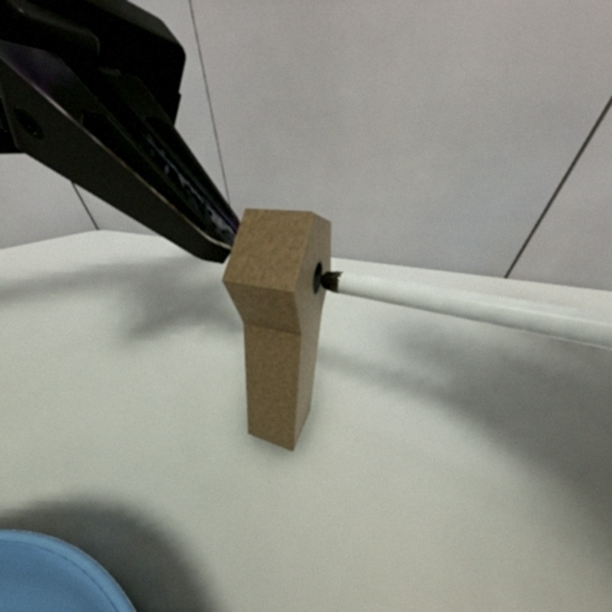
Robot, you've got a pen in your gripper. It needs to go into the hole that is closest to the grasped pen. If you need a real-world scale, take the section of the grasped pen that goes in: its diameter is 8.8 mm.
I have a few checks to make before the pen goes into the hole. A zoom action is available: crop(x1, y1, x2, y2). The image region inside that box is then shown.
crop(290, 250, 390, 350)
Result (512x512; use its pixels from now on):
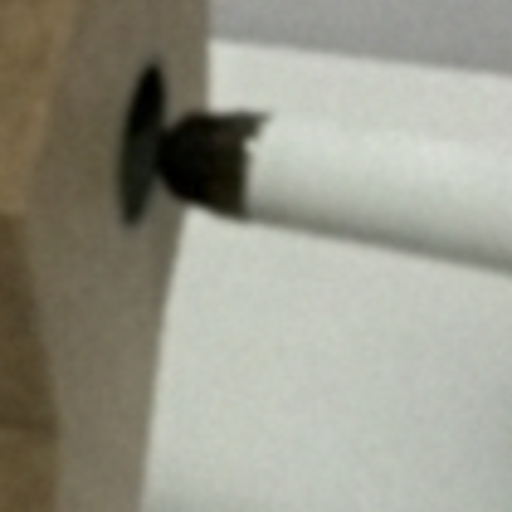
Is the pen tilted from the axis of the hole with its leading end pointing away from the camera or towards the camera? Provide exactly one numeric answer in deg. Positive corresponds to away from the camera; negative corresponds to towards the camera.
10
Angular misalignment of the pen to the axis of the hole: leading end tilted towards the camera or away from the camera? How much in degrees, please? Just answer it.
Away, 10 deg
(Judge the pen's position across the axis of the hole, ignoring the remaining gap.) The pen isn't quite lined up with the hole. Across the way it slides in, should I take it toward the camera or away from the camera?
toward
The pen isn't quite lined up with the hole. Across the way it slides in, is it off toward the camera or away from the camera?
away
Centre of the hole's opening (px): (143, 145)
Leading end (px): (160, 151)
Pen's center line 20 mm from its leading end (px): (409, 196)
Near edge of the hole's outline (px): (122, 142)
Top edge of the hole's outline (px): (155, 63)
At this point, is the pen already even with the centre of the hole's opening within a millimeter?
Yes
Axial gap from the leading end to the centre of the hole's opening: 0.4 mm
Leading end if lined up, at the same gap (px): (148, 146)
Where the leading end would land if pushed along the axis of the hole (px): (156, 151)
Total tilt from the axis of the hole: 10 deg
